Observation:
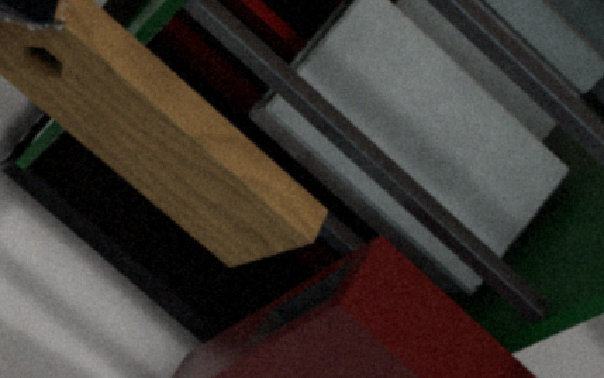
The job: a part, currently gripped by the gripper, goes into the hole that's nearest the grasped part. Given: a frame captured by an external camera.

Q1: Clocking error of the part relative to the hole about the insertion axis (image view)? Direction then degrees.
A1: CW 6 deg
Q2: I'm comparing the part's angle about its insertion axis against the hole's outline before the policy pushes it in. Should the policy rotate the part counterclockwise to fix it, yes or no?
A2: Yes.
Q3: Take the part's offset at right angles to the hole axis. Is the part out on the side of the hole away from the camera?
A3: No
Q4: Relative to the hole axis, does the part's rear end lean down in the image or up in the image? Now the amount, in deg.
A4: Down, 1 degree
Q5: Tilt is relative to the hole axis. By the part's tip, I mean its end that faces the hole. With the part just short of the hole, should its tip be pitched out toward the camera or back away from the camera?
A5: Out toward the camera
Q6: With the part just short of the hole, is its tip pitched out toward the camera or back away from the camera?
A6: Back away from the camera
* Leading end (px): (278,241)
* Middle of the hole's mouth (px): (298,305)
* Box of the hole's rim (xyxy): [250, 263, 349, 344]
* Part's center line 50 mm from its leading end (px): (79,68)
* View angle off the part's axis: 66 degrees
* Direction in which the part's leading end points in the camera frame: [0.72, 0.61, 0.34]
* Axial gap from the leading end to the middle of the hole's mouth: 14 mm
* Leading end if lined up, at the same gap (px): (247,259)
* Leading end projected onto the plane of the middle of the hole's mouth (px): (331,289)
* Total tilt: 12 degrees
